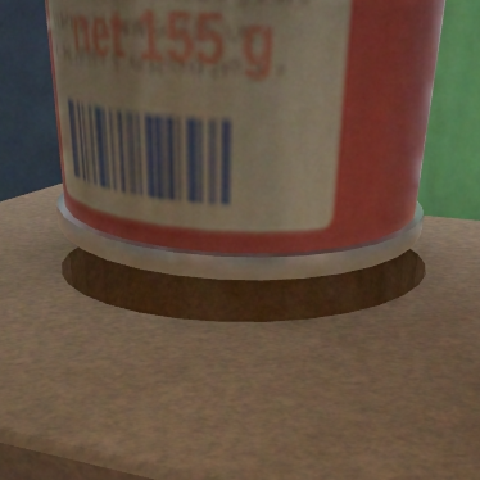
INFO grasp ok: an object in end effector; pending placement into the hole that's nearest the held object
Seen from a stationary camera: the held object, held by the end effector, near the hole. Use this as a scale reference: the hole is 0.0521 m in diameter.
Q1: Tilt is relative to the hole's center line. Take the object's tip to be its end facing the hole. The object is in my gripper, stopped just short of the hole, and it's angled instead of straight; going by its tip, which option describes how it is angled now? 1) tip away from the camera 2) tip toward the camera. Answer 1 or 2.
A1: 1

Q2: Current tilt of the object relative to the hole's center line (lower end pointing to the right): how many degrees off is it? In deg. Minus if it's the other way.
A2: -1.3

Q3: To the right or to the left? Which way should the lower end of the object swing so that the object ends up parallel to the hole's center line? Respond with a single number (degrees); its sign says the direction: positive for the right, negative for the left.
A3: 1.3

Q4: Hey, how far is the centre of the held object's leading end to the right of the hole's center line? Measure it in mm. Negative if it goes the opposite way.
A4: 0

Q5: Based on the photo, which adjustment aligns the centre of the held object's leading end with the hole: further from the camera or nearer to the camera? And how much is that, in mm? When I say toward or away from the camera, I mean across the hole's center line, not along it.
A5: 1 mm nearer

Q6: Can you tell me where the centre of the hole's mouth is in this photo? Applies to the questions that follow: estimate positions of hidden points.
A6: x=243, y=258

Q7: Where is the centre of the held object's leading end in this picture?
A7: x=240, y=217

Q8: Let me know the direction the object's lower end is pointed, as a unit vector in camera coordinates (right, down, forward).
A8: [-0.03, 0.86, 0.51]

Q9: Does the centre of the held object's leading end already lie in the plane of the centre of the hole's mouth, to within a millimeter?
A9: No

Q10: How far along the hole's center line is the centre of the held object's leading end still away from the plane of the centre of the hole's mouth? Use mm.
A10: 6 mm

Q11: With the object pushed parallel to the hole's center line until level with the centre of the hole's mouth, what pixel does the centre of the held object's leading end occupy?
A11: x=240, y=257

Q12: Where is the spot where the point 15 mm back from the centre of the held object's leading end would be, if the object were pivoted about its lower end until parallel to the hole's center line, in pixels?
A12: x=240, y=105
